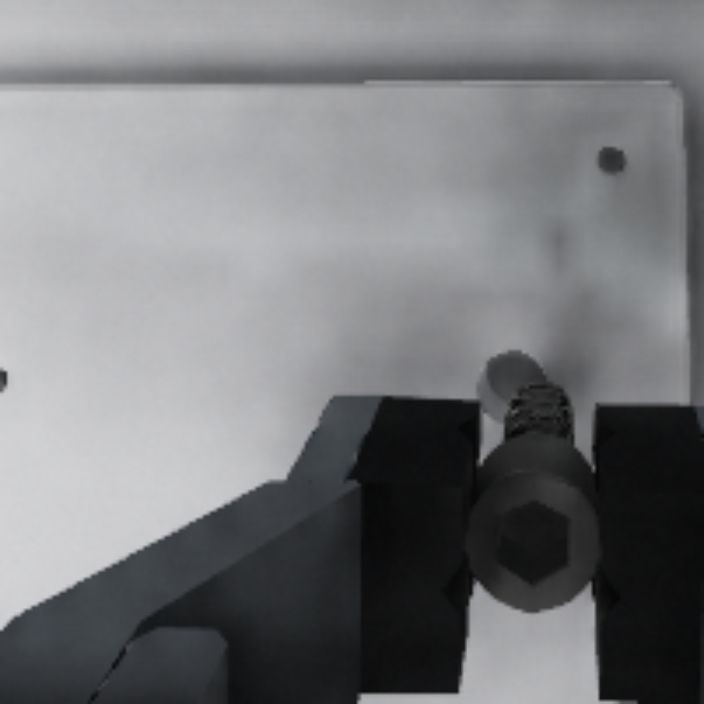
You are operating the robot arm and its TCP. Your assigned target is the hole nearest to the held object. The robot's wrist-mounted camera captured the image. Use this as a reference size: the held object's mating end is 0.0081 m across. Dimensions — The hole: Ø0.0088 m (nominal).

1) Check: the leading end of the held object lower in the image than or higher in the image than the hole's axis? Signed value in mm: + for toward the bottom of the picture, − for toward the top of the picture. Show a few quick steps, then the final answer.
Leading end at [539, 411], hole at [512, 387]
Gap along the axis ≈ 2.9 mm
Pushed straight in, it lands at [541, 405]
Its miss has a component of 17.1 px toward the bottom of the picture
Scale that way ≈ 8.23 px/mm
Offset = 17.1 / 8.23 = 2.1 mm
=> 2.1

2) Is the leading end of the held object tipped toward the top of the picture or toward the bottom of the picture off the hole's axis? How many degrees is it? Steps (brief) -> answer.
Leading end at [539, 411]
20 mm back along its center line: [535, 494]
If it were straight, that would be at [528, 469]
The difference has a component of 25.6 px toward the bottom of the picture
At about 10.68 px/mm, that's 25.6 / 10.68 = 2.4 mm
Its tail end leans asin(2.4 / 20) = 7° that way, so its leading end points toward the top of the picture
=> 7° up

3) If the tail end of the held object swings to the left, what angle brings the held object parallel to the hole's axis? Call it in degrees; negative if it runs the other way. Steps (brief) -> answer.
Leading end at [539, 411]
20 mm back along its center line: [535, 494]
If it were straight, that would be at [528, 469]
The difference has a component of 7.2 px to the right
At about 9.9 px/mm, that's 7.2 / 9.9 = 0.7 mm
Its tail end leans asin(0.7 / 20) = 2° that way, so its leading end points to the left
=> 2

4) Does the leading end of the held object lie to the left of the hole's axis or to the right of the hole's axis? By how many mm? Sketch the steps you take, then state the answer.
Leading end at [539, 411], hole at [512, 387]
Gap along the axis ≈ 2.9 mm
Pushed straight in, it lands at [541, 405]
Its miss has a component of 29.0 px to the right
Scale that way ≈ 7.74 px/mm
Offset = 29.0 / 7.74 = 3.7 mm
=> 3.7 mm right

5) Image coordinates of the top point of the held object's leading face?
[539, 378]

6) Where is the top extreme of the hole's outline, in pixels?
[512, 351]

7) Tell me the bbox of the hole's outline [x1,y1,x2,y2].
[478, 351, 546, 424]

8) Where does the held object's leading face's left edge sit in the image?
[507, 411]

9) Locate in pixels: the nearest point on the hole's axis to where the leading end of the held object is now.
[510, 393]
